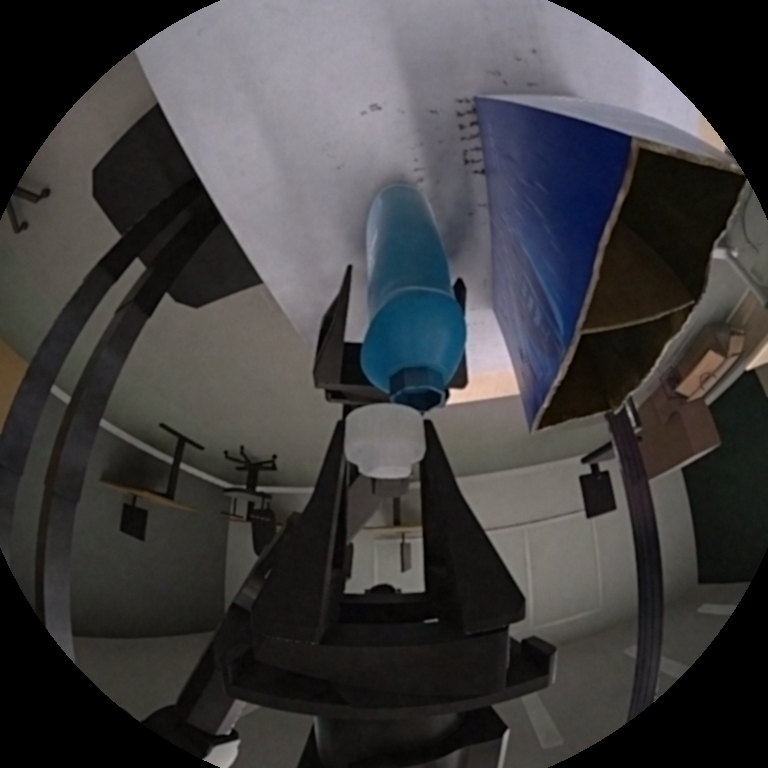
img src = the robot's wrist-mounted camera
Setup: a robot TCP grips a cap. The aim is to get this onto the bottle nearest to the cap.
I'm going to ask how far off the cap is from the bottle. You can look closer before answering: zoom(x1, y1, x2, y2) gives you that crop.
zoom(260, 340, 450, 530)
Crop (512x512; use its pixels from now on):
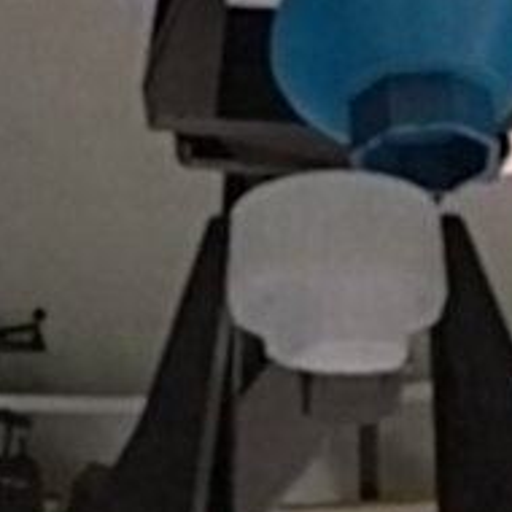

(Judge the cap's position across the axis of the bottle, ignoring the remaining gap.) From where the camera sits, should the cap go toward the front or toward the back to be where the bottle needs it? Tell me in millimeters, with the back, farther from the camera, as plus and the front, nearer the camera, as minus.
+8.0 mm

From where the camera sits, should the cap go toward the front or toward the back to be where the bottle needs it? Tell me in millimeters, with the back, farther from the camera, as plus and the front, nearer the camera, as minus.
+8.0 mm

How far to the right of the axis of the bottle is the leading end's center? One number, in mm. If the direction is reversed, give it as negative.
-14.8

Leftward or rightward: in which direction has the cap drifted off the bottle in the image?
Leftward

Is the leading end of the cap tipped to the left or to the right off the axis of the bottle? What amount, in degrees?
0 degrees

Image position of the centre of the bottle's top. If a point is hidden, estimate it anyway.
(424, 163)

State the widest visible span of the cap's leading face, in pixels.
208 px

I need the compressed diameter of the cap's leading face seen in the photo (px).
92 px

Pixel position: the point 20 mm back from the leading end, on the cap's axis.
(337, 350)

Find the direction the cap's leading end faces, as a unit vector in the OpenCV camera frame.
[-0.01, -0.83, 0.56]

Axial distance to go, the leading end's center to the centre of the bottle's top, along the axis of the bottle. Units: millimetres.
13.9 mm

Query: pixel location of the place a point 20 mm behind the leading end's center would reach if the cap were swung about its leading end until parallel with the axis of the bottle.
(338, 351)

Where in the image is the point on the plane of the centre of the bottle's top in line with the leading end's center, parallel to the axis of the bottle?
(334, 144)

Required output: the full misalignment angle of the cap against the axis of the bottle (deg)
1 degree
